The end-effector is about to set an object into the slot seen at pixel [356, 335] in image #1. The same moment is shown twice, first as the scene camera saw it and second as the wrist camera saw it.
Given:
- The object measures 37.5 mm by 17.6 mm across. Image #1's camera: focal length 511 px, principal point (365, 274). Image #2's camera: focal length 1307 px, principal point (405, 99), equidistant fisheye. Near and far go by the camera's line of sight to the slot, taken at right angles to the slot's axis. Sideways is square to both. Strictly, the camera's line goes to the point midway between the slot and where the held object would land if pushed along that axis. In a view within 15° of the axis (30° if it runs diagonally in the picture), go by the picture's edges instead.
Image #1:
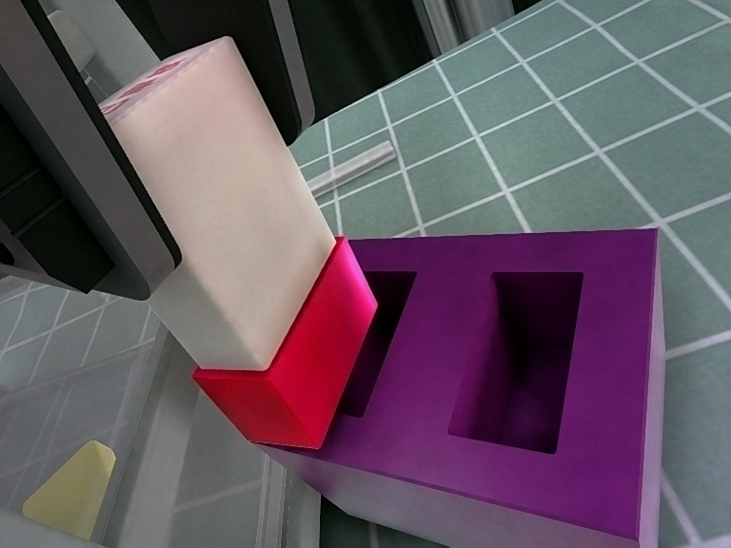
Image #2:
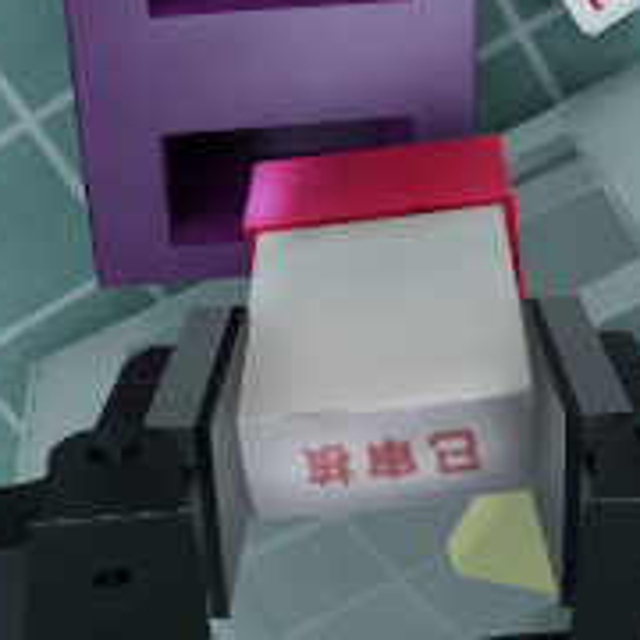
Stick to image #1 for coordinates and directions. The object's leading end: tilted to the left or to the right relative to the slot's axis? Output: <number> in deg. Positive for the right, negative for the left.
-7

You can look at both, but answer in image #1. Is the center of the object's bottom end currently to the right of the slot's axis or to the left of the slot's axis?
Left

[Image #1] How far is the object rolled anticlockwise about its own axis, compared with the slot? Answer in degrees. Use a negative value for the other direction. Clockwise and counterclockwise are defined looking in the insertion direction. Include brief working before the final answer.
Across its leading end, its midline runs from (282, 446) to (346, 306)
Matched to the slot, that would run from (273, 444) to (354, 306)
So it's rolled about 7° anticlockwise
Answer: 7

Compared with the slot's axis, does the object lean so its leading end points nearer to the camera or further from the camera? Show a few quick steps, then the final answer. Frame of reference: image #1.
If it were straight, the object would be seen about 44° from end-on
It's seen about 48° from end-on
Its back end leans 48 - 44 = 4° further from the camera, so its leading end points nearer to the camera
Answer: Nearer

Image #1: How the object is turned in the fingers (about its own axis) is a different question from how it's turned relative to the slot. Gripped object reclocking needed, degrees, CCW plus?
-6°

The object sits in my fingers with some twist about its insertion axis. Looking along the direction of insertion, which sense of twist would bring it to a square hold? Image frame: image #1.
Clockwise

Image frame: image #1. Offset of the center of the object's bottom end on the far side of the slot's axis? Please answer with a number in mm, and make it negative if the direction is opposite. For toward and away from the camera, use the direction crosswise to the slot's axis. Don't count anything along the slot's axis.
-7.6

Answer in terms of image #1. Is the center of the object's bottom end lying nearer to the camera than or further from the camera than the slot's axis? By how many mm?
7.6 mm nearer
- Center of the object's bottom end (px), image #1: (318, 368)
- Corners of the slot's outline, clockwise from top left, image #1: (352, 271), (417, 271), (362, 418), (290, 404)
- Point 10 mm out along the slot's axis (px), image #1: (337, 311)
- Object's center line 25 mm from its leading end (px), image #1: (264, 284)
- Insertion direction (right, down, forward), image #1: [0.42, 0.63, 0.65]
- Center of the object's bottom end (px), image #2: (383, 198)
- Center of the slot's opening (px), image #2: (290, 182)
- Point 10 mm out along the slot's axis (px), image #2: (296, 212)
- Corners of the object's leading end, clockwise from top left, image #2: (253, 162), (499, 131), (510, 233), (273, 261)
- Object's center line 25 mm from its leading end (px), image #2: (386, 281)
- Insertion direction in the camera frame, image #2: [-0.17, -0.39, 0.91]
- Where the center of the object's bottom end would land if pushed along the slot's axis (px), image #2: (375, 175)
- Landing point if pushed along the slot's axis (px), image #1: (334, 385)

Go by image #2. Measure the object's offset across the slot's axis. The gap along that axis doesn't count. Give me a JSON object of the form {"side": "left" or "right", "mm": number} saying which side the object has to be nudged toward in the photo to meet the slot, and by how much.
{"side": "left", "mm": 13.4}

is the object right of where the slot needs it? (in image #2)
yes

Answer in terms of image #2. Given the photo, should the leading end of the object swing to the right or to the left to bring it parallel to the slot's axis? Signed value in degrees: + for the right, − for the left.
-8

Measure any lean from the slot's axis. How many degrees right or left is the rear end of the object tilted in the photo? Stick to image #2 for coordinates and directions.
8° left.
